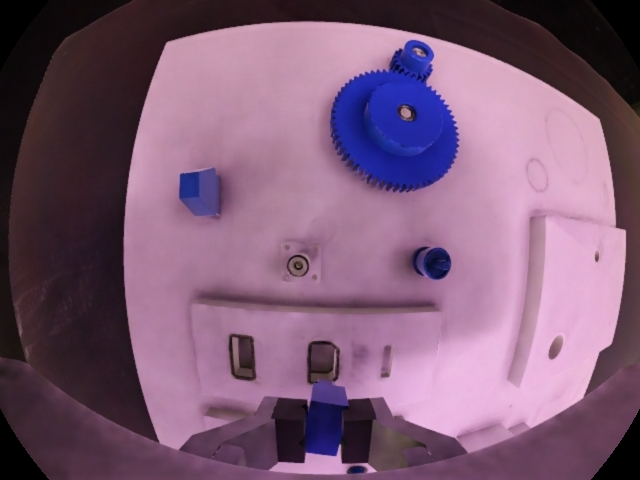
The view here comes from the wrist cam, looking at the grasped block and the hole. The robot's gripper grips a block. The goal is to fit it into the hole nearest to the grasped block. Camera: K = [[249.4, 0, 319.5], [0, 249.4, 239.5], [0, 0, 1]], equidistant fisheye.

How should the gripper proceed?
Tilt the block's tail end 10° away from the camera, pivoting on its leading end. Twist it 7° counterclockwise, as seen from its tail end. Move the block 8.7 mm towards the camera. Then push it straight in.
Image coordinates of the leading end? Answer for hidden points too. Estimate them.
x=324, y=396
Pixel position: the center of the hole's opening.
x=323, y=364
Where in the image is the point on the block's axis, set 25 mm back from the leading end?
x=323, y=428
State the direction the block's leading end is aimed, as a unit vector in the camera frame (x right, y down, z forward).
[0.02, 0.18, 0.98]
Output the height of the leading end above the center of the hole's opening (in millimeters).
13.2 mm
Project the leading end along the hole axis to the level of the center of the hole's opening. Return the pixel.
x=323, y=380
